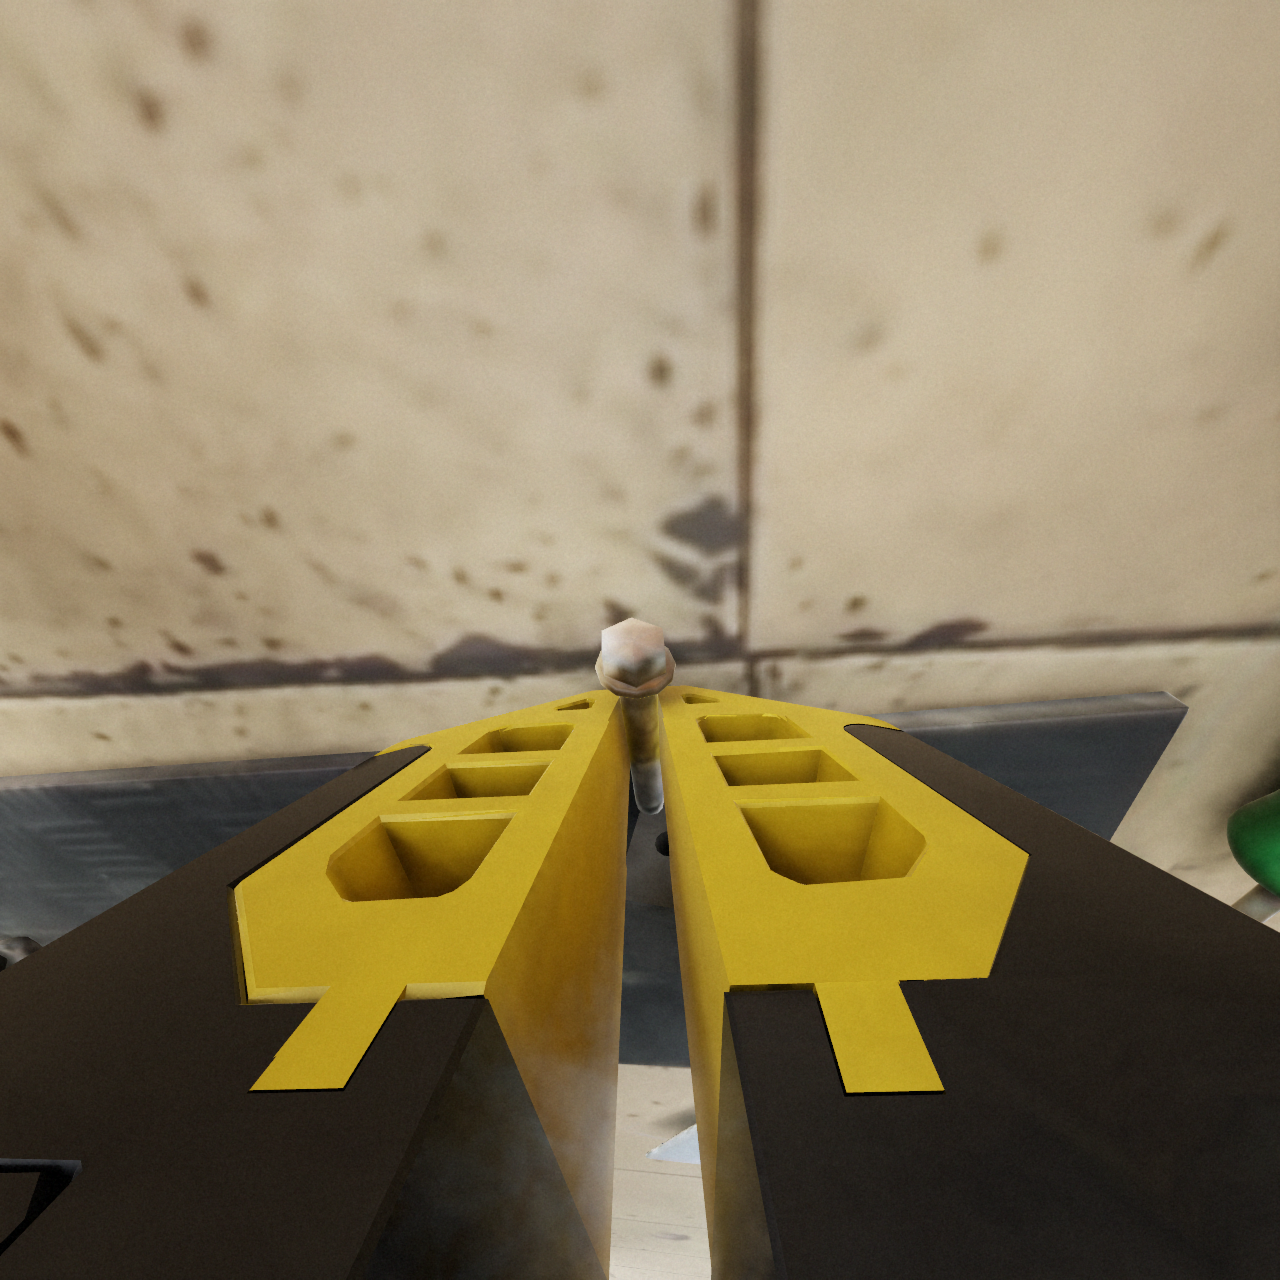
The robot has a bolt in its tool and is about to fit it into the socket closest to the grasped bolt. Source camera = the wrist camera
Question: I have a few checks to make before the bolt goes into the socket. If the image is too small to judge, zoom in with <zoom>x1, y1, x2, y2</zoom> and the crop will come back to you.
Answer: <zoom>520, 640, 790, 910</zoom>
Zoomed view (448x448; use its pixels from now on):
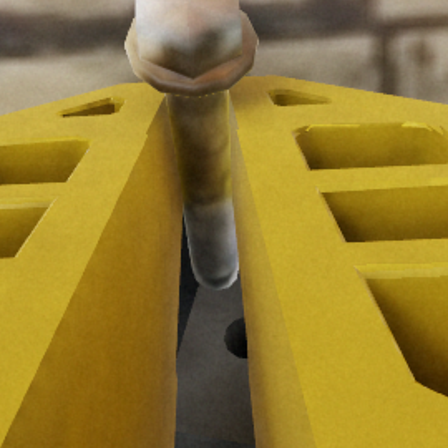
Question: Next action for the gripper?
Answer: Tilt the bolt's tail end 3 degrees left and 16 degrees farther from the camera, pivoting on its leading end. Move the bolt 2 mm right and 3 mm closer to the camera. Then push it straight in.
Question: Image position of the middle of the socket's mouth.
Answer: [248, 337]
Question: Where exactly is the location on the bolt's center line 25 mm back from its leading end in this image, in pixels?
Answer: [205, 173]
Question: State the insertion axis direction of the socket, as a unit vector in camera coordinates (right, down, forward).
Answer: [0.17, 0.84, 0.52]
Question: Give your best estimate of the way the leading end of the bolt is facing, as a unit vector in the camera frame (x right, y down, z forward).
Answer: [0.06, 0.68, 0.73]
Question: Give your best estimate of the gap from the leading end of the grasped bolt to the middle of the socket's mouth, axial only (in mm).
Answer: 12
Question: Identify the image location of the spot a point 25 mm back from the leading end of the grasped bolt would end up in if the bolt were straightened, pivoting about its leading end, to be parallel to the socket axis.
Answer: [182, 128]
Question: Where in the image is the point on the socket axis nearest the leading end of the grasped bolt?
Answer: [236, 282]
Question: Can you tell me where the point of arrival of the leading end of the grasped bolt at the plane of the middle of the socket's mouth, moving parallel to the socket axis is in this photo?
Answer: [228, 322]
